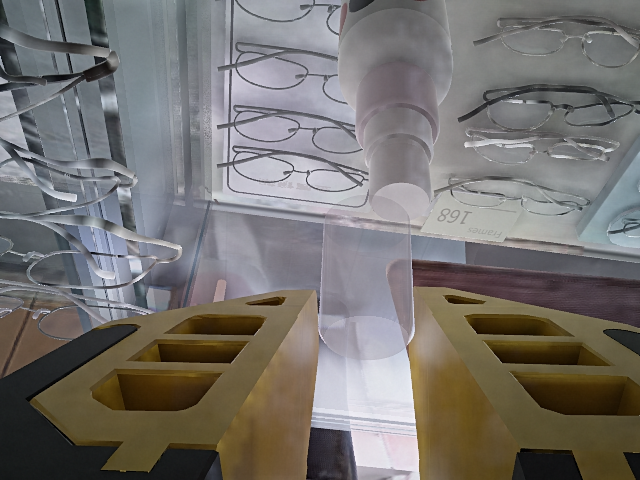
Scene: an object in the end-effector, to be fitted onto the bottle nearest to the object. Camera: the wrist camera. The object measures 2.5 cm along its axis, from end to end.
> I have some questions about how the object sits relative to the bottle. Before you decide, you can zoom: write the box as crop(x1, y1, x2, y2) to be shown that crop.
crop(220, 100, 500, 380)
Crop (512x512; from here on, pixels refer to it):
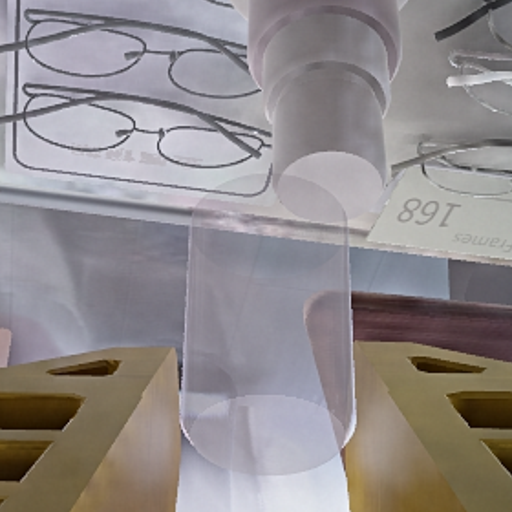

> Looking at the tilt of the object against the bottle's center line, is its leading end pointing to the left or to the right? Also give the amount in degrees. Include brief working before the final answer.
Leading end at (268, 228)
20 mm back along its center line: (267, 389)
If it were straight, that would be at (267, 390)
The difference has a component of 0.3 px to the right
At about 10.82 px/mm, that's 0.3 / 10.82 = 0.0 mm
Its back end leans asin(0.0 / 20) = 0° that way
So: 0°

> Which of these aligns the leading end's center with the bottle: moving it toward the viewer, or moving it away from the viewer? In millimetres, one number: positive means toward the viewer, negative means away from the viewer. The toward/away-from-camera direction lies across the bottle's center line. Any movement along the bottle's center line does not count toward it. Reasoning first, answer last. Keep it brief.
Leading end at (268, 228), bottle at (329, 188)
Gap along the axis ≈ 8.2 mm
Pushed straight on, it lands at (268, 171)
Its miss has a component of 18.0 px toward the viewer
Scale that way ≈ 6.33 px/mm
Offset = 18.0 / 6.33 = 2.8 mm
So: -2.8

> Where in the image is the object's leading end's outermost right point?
(347, 227)

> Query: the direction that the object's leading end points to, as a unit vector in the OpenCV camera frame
[0.05, -0.76, 0.65]

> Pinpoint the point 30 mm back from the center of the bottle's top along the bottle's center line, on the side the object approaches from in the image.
(339, 423)

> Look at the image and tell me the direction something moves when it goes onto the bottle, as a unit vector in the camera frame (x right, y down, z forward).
[0.05, -0.77, 0.64]
